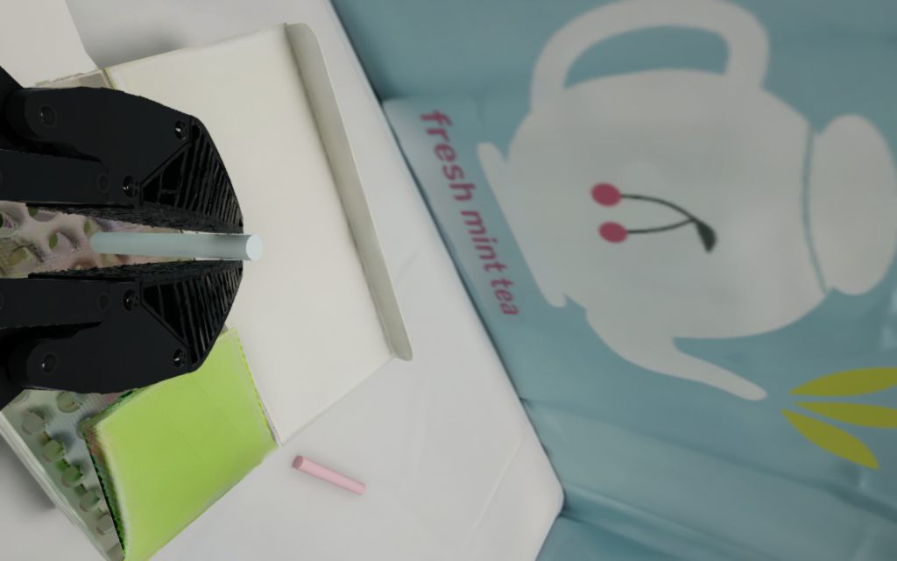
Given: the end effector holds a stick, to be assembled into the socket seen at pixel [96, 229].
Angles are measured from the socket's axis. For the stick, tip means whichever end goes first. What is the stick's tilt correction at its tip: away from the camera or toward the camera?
The tip needs 18° away from the camera.

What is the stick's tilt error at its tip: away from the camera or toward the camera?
The tip is off by 18° toward the camera.

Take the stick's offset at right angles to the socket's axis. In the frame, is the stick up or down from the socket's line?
It's down from the line in the frame.

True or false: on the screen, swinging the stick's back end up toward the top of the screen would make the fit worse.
True

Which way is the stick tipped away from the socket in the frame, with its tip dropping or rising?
dropping
